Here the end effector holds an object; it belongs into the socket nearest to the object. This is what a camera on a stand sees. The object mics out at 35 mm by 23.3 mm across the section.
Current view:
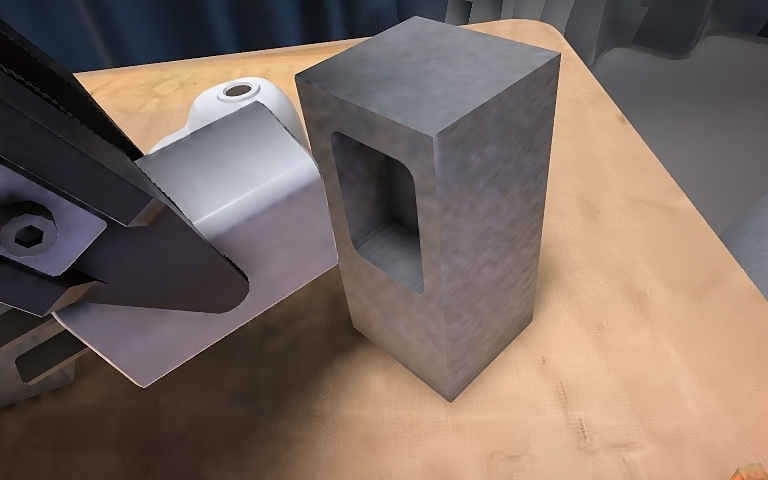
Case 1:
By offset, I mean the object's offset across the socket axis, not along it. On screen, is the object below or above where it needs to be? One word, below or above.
above
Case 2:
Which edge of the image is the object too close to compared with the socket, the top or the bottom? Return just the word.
top
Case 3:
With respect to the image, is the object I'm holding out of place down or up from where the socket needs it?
up
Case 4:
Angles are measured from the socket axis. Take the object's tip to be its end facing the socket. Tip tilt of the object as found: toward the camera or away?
As found, the tip is tilted 10° toward the camera.
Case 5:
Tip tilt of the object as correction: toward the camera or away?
As correction, the tip should be tilted 10° away from the camera.
